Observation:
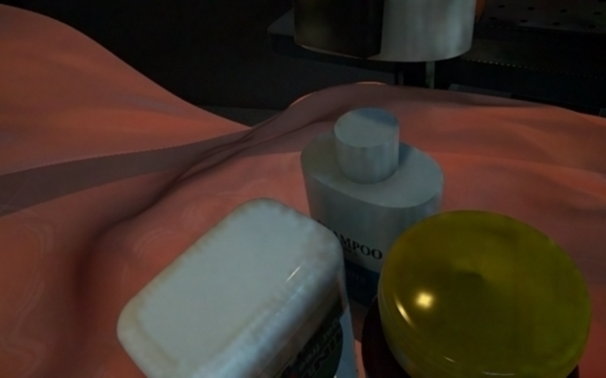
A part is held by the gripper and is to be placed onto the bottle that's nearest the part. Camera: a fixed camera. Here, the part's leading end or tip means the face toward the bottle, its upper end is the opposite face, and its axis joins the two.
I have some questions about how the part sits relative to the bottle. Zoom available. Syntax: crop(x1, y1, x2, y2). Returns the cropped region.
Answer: crop(240, 0, 540, 300)
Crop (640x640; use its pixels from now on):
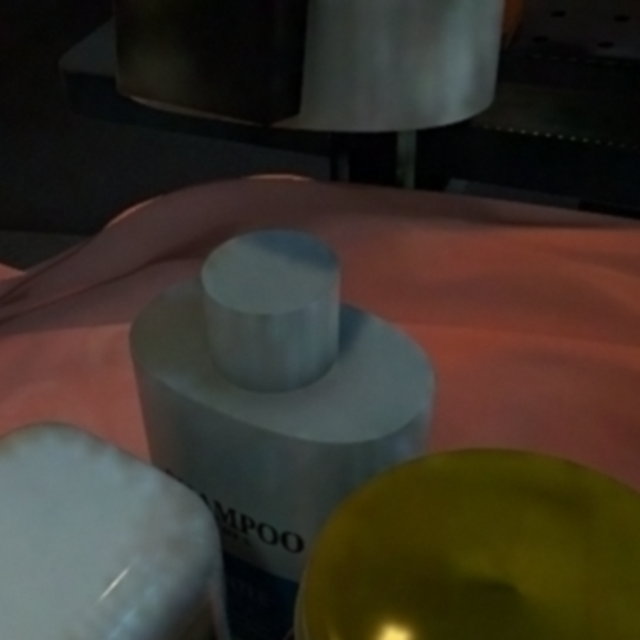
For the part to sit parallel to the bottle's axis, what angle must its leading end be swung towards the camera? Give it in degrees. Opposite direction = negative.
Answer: -15
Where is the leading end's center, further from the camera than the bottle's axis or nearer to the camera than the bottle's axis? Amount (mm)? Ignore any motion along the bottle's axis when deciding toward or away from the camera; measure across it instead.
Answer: 6.3 mm further
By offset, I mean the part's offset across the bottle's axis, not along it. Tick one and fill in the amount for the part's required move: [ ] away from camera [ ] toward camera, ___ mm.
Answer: Toward camera, 6.3 mm
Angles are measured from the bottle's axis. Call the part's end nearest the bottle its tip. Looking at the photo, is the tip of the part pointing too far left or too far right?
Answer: It's pointing too far left.
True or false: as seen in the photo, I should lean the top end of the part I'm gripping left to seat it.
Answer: True
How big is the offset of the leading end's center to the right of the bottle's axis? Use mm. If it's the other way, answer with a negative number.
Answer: 4.1
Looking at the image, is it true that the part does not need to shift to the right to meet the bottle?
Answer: Yes
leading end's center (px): (296, 94)
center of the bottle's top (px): (269, 269)
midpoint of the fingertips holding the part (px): (288, 75)
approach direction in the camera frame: [0.14, 0.70, 0.70]
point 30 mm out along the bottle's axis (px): (258, 49)
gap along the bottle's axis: 21.1 mm
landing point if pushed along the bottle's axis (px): (299, 239)
